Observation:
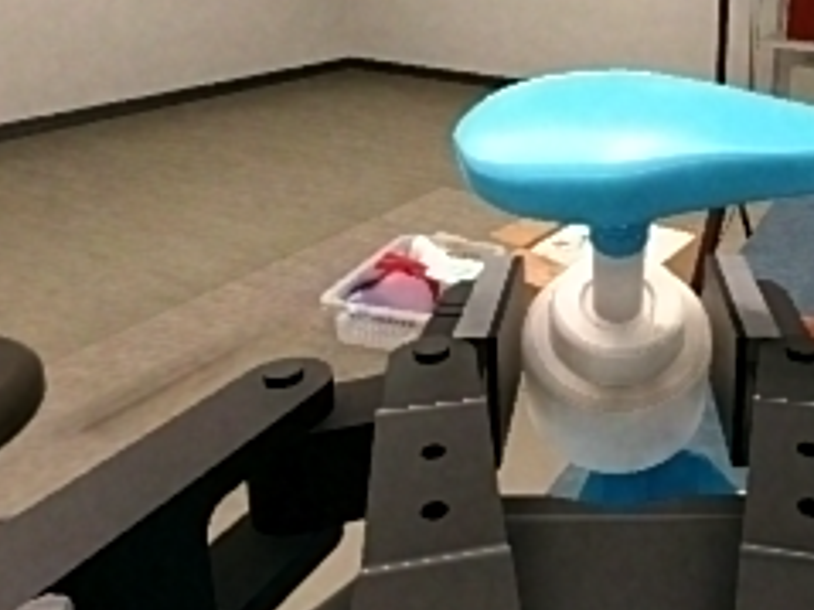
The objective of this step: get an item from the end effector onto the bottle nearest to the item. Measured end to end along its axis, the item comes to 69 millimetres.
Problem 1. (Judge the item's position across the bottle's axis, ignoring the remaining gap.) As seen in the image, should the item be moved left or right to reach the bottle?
Right
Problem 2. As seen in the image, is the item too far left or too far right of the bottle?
Too far left
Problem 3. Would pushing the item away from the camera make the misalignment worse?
Yes
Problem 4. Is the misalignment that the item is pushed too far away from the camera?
Yes
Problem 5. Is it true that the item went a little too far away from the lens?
Yes
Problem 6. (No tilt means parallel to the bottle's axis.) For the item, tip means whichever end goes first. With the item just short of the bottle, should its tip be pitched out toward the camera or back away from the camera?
Out toward the camera
